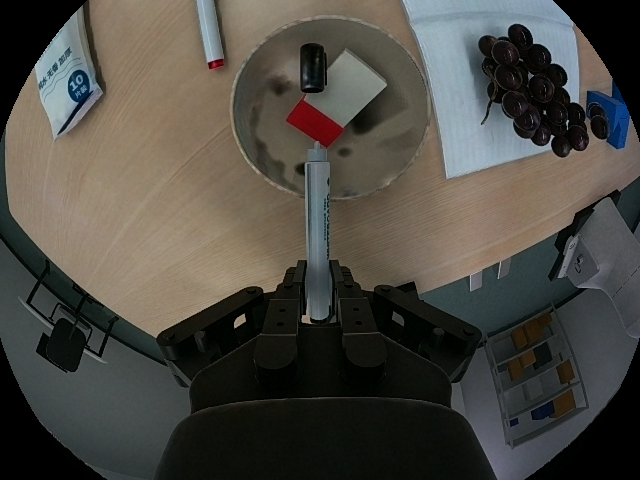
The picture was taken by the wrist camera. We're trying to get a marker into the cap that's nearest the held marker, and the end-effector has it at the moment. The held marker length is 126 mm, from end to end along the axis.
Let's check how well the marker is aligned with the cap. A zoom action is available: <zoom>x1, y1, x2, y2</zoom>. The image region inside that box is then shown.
<zoom>220, 60, 390, 230</zoom>
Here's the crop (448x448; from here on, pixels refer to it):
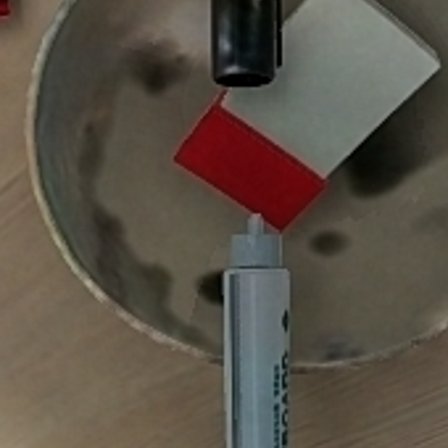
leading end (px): (255, 213)
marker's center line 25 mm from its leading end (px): (256, 320)
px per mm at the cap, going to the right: 4.4
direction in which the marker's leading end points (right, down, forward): [-0.01, -0.95, -0.30]
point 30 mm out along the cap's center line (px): (245, 203)
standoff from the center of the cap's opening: 32.6 mm
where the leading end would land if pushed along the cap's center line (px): (253, 78)
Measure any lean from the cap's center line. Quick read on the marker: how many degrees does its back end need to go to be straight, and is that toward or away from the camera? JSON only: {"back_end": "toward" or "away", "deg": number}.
{"back_end": "away", "deg": 4}
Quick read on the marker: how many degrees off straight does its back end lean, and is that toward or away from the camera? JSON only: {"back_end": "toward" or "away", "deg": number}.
{"back_end": "toward", "deg": 4}
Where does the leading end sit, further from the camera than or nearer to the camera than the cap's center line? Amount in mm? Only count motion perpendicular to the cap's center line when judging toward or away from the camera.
Hard to tell from this view: probably between 9.0 mm nearer and 1.0 mm further. I'd look again from closer, or from another side.
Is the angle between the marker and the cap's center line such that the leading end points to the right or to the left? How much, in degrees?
0°
